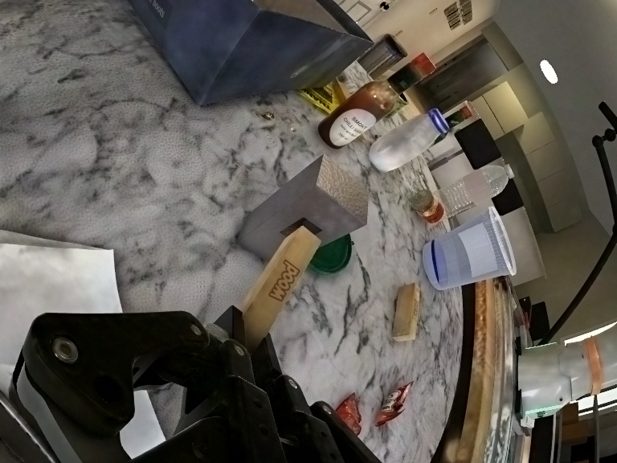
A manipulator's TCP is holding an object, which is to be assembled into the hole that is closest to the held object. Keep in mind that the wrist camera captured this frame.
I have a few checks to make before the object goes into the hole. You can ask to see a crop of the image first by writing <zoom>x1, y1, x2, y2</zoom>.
<zoom>180, 150, 390, 360</zoom>
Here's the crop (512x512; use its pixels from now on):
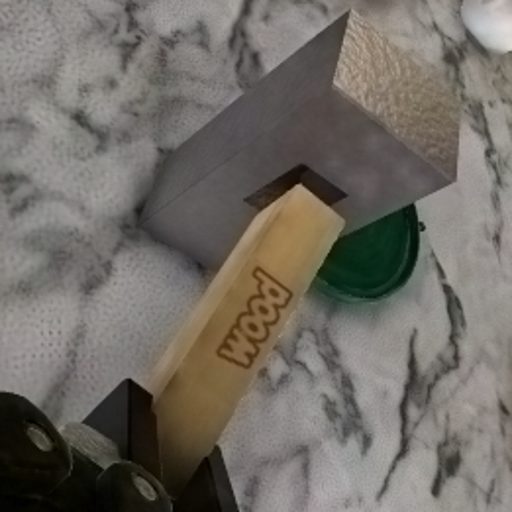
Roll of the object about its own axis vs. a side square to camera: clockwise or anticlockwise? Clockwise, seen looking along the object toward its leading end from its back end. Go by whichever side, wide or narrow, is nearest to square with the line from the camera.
clockwise
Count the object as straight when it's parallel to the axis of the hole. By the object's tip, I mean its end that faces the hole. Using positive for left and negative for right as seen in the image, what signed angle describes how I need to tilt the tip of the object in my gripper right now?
16°
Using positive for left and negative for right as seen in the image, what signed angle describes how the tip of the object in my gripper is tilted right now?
-16°
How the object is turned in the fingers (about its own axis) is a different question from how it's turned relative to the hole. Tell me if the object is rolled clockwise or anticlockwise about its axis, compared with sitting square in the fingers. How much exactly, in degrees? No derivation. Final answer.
10 deg anticlockwise
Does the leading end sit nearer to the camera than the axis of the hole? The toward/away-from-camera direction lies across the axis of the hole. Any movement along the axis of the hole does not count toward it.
yes
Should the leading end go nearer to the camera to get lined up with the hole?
no
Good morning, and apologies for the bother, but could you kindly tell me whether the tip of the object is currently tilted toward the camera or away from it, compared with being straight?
Toward
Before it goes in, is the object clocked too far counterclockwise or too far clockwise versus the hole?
counterclockwise
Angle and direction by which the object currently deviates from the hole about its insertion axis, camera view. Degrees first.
9° counterclockwise
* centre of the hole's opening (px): [293, 198]
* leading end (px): [299, 217]
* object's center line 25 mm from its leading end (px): [249, 296]
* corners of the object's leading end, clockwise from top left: [256, 214], [299, 181], [347, 220], [300, 248]
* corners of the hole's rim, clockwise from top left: [242, 200], [301, 162], [349, 195], [287, 228]
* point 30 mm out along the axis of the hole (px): [270, 290]
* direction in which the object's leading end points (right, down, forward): [0.45, -0.72, 0.53]
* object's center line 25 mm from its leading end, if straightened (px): [278, 305]
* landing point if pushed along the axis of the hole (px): [311, 168]
